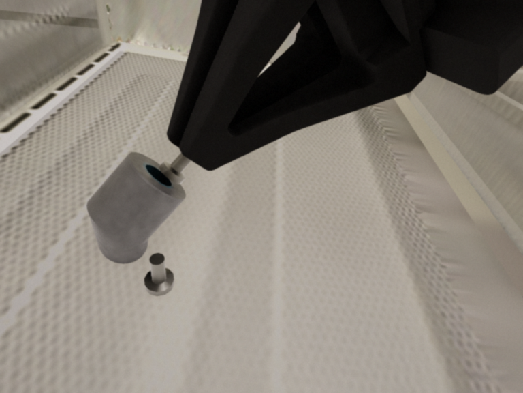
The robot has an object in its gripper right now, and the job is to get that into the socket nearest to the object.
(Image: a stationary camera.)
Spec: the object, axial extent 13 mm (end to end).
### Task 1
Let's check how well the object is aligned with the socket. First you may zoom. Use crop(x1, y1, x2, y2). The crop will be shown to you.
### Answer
crop(110, 130, 210, 230)
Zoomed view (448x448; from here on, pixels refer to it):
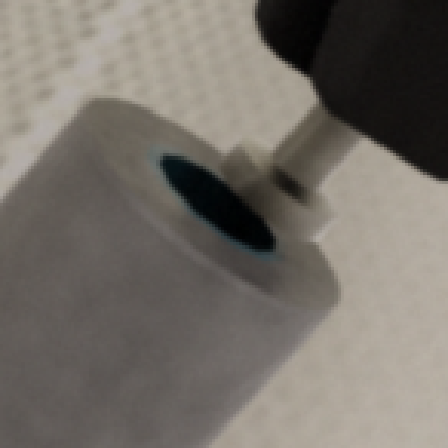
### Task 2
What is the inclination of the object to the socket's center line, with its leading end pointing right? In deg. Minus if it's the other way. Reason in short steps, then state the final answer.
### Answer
Leading end at [269, 201]
10 mm back along its center line: [356, 101]
If it were straight, that would be at [357, 102]
The difference has a component of 1.6 px left
At about 14.07 px/mm, that's 1.6 / 14.07 = 0.1 mm
Its rear end leans asin(0.1 / 10) = 1° that way, so its leading end points right
Answer: 1
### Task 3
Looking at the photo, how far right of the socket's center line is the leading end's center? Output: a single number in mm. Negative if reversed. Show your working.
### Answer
Leading end at [269, 201], socket at [219, 203]
Gap along the axis ≈ 2.2 mm
Pushed straight in, it lands at [250, 222]
Its miss has a component of 35.7 px right
Scale that way ≈ 14.02 px/mm
Offset = 35.7 / 14.02 = 2.5 mm
Answer: 2.5
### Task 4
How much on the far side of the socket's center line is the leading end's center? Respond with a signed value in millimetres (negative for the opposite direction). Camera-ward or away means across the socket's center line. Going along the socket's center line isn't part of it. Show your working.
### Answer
Leading end at [269, 201], socket at [219, 203]
Gap along the axis ≈ 2.2 mm
Pushed straight in, it lands at [250, 222]
Its miss has a component of 4.5 px away from the camera
Scale that way ≈ 3.99 px/mm
Offset = 4.5 / 3.99 = 1.1 mm
Answer: 1.1
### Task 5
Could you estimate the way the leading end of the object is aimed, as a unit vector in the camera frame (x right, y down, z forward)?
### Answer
[-0.68, 0.72, 0.14]
